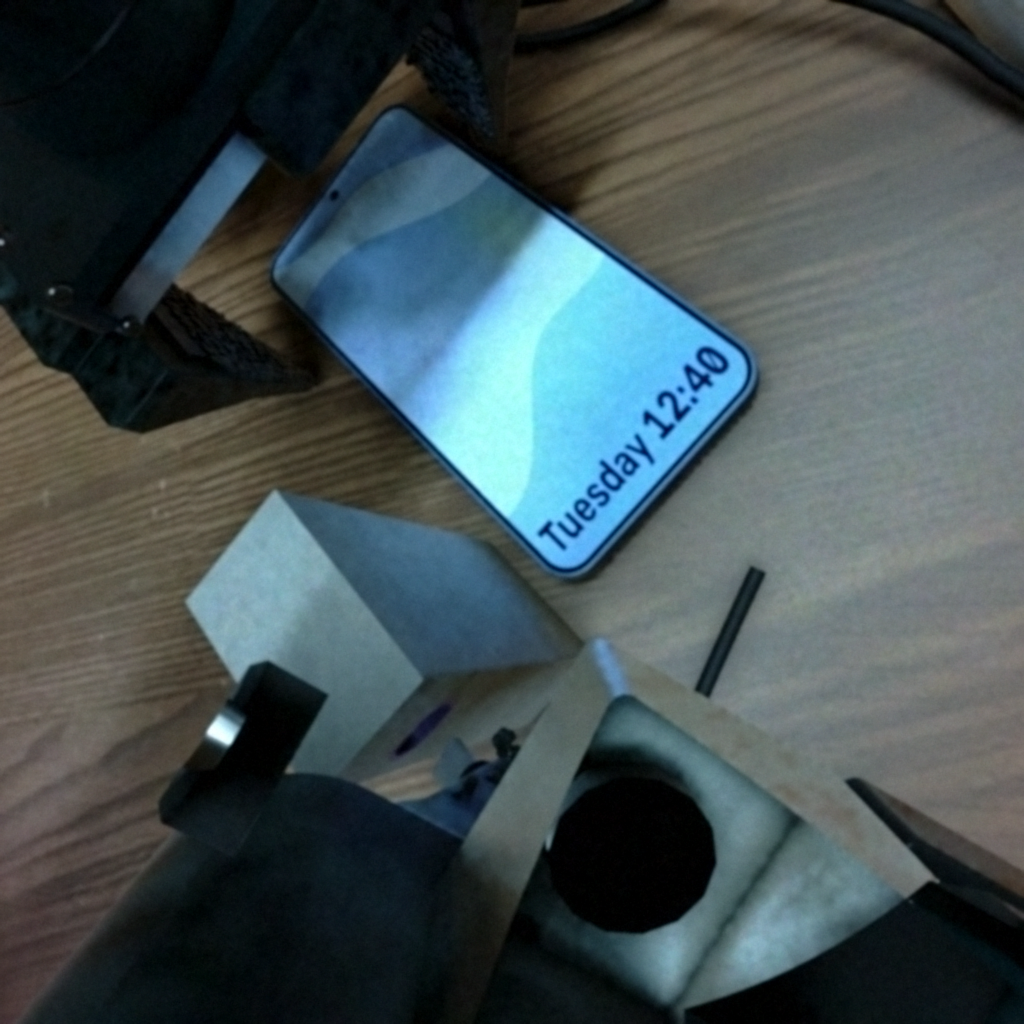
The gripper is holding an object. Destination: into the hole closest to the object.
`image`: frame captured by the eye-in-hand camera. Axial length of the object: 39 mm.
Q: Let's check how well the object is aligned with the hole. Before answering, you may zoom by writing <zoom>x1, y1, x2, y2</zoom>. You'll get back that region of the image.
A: <zoom>350, 680, 490, 820</zoom>
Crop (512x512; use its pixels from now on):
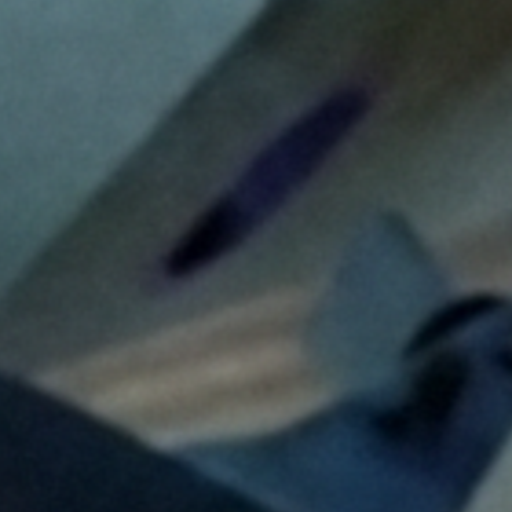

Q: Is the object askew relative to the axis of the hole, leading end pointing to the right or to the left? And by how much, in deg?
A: Right, 1°

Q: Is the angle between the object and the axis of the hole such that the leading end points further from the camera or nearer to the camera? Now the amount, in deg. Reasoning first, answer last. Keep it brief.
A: If it were straight, the object would be seen about 78° from end-on
It's seen about 53° from end-on
Its back end leans 78 - 53 = 25° nearer to the camera, so its leading end points further from the camera
Final answer: Further, 25°

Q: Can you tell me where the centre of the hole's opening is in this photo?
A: (267, 183)

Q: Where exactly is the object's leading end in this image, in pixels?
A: (348, 277)

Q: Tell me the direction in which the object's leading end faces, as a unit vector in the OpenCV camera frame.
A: [-0.55, -0.41, 0.73]

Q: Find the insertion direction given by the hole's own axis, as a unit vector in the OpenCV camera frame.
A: [-0.64, -0.66, 0.39]

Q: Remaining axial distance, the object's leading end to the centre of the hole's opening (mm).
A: 6.0 mm

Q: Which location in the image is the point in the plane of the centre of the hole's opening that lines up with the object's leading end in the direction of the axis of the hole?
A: (274, 180)
